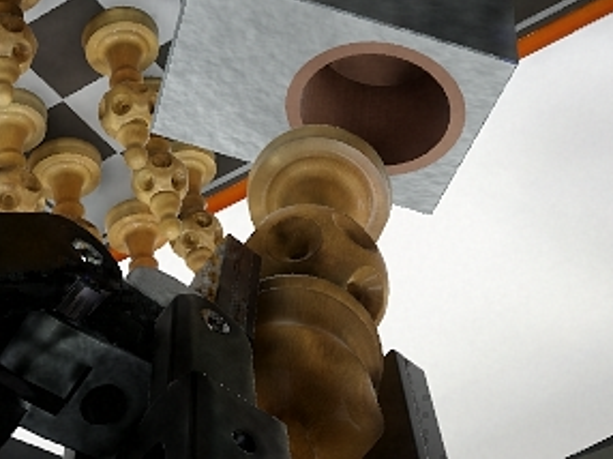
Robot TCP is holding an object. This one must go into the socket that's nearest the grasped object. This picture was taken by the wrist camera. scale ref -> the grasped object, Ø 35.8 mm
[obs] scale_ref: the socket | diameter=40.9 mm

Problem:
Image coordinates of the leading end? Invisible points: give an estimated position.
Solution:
[319, 191]
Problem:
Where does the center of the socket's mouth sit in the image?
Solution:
[373, 112]
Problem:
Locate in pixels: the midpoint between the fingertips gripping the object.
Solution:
[287, 346]
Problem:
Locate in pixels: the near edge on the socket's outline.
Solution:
[381, 54]
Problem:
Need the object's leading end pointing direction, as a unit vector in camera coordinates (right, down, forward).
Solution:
[0.15, -0.21, 0.97]
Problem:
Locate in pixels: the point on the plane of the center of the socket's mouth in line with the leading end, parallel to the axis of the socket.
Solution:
[330, 105]
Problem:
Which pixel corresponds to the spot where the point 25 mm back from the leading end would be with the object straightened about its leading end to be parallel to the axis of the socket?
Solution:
[308, 270]
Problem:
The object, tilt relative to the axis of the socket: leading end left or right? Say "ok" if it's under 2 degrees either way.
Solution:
ok
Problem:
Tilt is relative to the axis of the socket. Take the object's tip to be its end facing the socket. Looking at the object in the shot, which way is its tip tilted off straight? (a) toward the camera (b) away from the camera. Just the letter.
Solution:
b
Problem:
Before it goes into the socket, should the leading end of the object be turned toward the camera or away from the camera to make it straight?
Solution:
toward
